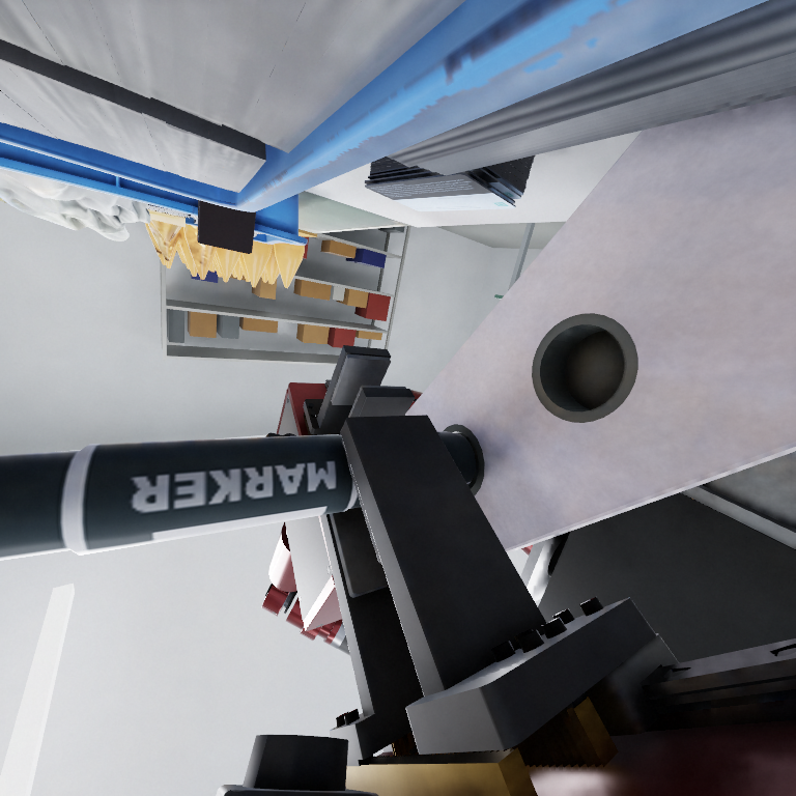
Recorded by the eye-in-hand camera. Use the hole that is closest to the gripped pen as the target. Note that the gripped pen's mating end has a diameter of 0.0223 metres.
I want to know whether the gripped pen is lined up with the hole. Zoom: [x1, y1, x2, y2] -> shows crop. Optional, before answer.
[300, 320, 610, 630]
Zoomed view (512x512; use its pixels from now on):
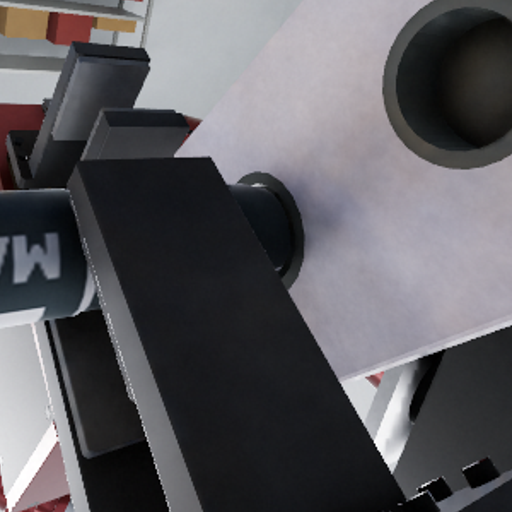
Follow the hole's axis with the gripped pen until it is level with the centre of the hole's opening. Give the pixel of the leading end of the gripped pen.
[265, 231]
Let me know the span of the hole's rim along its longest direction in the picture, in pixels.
101 px
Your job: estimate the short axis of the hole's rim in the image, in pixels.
64 px
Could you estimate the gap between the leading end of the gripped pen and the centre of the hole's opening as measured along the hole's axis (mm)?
2 mm
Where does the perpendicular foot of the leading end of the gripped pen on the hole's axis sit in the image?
[252, 234]
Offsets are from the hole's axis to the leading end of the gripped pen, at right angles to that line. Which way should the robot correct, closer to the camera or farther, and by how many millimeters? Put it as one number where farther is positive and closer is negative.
+2 mm
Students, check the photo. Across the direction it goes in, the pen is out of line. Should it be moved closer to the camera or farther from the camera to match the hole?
Farther
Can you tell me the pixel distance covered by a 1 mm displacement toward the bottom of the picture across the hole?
4.3
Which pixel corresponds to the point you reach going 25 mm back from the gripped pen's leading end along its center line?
[166, 241]
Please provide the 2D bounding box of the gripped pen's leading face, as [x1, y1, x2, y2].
[229, 185, 290, 278]
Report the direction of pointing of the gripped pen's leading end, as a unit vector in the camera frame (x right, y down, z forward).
[0.86, 0.02, 0.52]
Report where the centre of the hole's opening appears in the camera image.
[260, 233]
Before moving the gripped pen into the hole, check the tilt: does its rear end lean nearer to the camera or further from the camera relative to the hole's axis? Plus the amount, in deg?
nearer, 0.8 degrees
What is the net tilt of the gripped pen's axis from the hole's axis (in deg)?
0.8 degrees
